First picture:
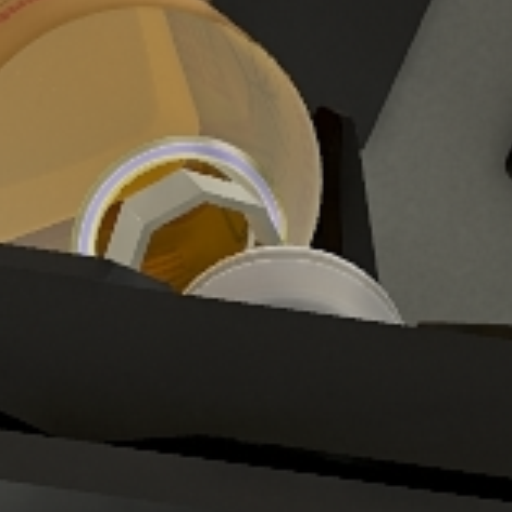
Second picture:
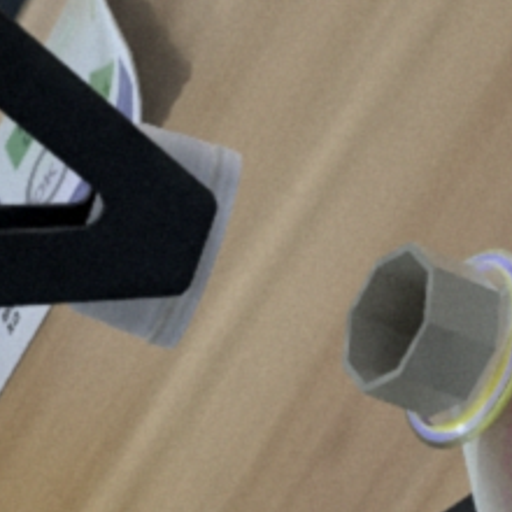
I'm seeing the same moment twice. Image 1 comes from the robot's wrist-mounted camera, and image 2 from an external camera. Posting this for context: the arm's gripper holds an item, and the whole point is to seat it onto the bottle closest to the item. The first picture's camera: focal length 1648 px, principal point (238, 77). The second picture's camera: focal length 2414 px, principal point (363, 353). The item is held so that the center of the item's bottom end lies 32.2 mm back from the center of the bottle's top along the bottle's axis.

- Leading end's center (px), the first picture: (284, 365)
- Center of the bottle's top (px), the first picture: (209, 275)
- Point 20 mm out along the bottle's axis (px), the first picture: (252, 325)
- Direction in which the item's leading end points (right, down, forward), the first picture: [0.03, -0.21, 0.98]
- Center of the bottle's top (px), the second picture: (387, 317)
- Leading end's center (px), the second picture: (204, 251)
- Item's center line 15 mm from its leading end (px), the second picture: (105, 216)
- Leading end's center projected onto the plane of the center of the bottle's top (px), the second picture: (386, 321)
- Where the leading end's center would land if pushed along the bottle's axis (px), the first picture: (210, 280)
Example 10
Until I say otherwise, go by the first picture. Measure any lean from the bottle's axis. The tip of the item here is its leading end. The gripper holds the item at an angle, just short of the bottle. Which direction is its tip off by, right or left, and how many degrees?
Right, 18 degrees
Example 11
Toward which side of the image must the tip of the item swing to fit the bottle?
Left
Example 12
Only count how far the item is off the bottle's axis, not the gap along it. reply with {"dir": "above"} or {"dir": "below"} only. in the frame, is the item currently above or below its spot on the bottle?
{"dir": "below"}
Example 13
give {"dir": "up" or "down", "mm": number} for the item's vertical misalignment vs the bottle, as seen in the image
{"dir": "down", "mm": 0.7}
